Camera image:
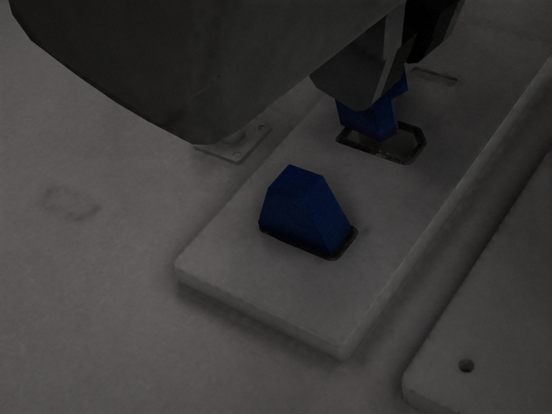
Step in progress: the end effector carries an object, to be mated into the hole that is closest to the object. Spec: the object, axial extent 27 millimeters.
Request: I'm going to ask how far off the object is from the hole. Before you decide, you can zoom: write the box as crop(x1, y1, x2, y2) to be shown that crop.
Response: crop(300, 60, 460, 220)
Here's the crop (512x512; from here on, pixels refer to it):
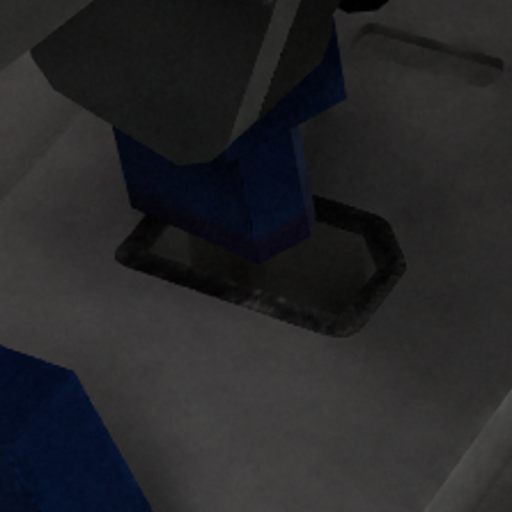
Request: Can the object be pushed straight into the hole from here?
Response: No. Swing the object's upper end 4.5° to the right and 13.6° toward the viewer, pivoting on its bottom. Shift the object 2.9 mm to the right and 1.6 mm toward the viewer. Then guide it straight in.
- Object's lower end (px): (230, 216)
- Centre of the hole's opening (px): (269, 247)
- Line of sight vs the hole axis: 47.4°
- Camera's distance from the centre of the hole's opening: 23.6 cm
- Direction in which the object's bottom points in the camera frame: [0.24, 0.82, 0.53]
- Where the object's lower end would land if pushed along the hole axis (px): (233, 238)
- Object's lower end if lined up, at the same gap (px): (267, 224)
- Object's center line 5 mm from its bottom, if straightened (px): (225, 171)
